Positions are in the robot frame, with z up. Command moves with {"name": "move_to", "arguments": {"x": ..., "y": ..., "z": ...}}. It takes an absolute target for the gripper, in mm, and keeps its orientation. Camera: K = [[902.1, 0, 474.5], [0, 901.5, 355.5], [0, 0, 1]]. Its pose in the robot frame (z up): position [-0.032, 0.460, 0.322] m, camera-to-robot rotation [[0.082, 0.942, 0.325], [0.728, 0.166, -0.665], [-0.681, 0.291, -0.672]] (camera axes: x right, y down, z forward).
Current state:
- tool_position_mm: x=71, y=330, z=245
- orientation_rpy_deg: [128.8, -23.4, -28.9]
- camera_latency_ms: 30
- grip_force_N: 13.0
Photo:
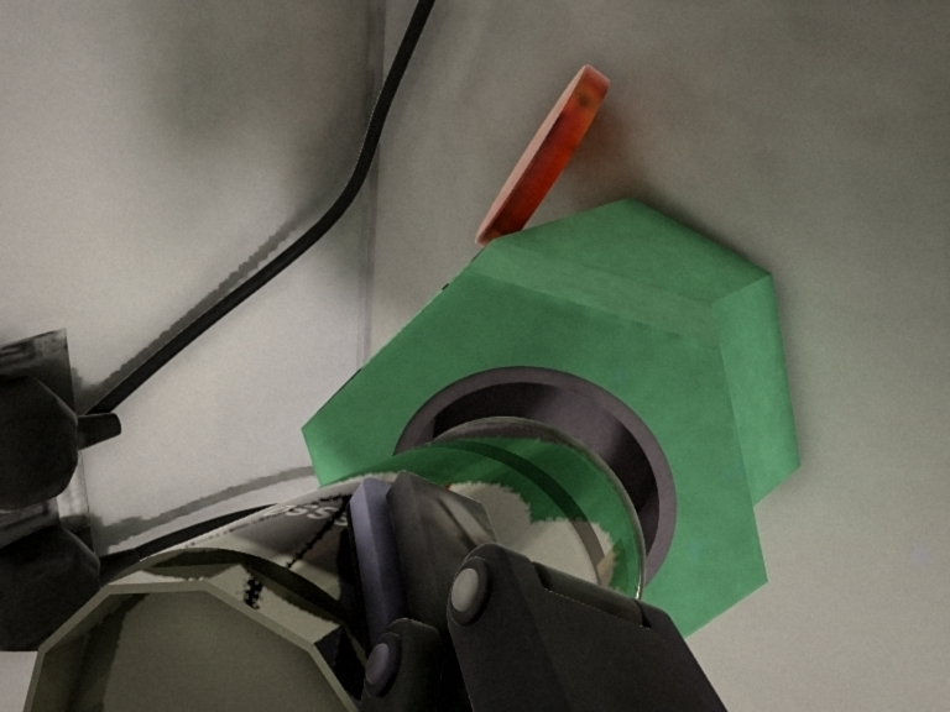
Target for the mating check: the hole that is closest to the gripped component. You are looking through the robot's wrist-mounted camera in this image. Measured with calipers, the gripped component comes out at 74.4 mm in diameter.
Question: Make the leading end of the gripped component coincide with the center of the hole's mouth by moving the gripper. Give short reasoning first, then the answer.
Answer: Now at x=71, y=330, z=245
Move by x=1, y=-14, z=-23
x: 71 + 1 = 72
y: 330 - 14 = 316
z: 245 - 23 = 222
=> {"name": "move_to", "arguments": {"x": 72, "y": 316, "z": 222}}
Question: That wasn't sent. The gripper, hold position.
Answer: {"name": "move_to", "arguments": {"x": 71, "y": 330, "z": 245}}
